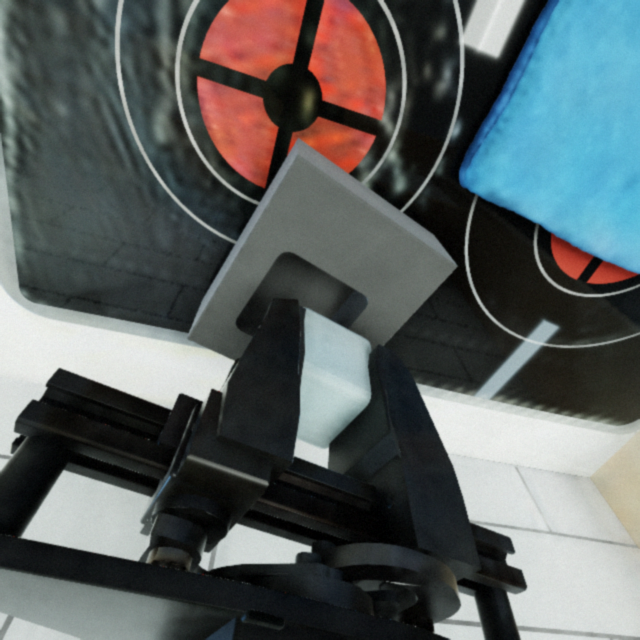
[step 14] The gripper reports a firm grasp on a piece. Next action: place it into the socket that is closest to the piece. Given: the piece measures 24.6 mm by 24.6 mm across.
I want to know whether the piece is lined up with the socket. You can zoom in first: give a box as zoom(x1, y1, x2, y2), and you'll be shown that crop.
zoom(140, 230, 400, 490)
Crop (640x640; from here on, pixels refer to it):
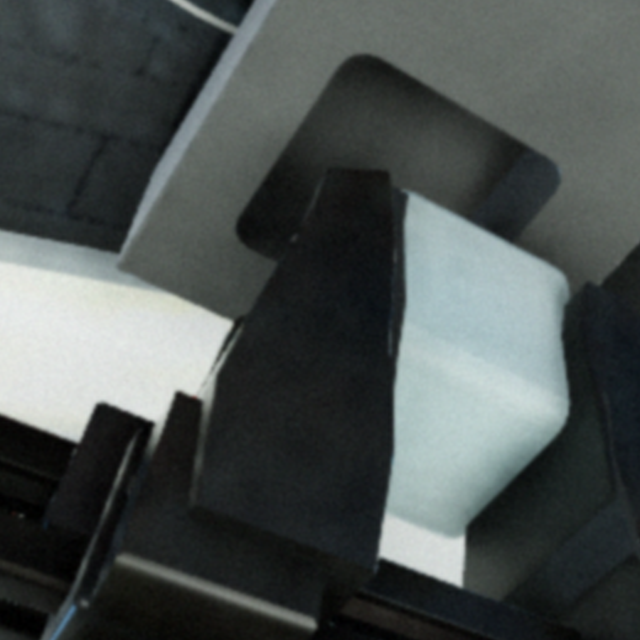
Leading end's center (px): (433, 291)
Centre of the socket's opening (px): (397, 205)
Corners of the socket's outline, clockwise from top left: (354, 42), (572, 172), (431, 337), (225, 237)
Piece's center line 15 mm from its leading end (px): (426, 381)
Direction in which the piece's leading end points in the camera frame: [0.04, -0.59, 0.80]
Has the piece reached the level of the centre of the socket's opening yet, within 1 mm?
No
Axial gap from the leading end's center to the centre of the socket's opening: 4.5 mm
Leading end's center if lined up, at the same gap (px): (397, 226)
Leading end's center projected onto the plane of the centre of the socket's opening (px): (431, 269)
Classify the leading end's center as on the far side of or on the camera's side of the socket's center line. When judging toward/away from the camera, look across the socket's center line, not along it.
Far side
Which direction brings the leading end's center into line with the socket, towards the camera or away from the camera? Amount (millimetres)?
9.6 mm towards
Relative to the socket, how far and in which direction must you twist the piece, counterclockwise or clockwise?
Twist it 2° clockwise.
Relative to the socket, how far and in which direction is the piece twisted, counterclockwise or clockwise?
It's twisted 2° counterclockwise.
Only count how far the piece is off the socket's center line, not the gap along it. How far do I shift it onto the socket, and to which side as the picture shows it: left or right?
4.0 mm to the left
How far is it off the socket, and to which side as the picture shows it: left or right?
4.0 mm to the right
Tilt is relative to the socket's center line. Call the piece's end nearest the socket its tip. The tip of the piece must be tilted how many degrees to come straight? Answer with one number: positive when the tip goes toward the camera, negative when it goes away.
-3°
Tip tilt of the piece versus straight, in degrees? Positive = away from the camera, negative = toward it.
-3°
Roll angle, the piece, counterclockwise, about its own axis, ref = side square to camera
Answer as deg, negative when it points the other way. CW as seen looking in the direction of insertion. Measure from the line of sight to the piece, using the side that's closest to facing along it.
-28
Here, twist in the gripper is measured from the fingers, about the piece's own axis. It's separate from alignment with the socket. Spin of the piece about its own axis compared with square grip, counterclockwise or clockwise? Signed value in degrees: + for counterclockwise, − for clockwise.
-2
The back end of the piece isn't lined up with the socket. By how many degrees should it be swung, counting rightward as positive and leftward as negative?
+5°
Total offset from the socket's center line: 10.4 mm
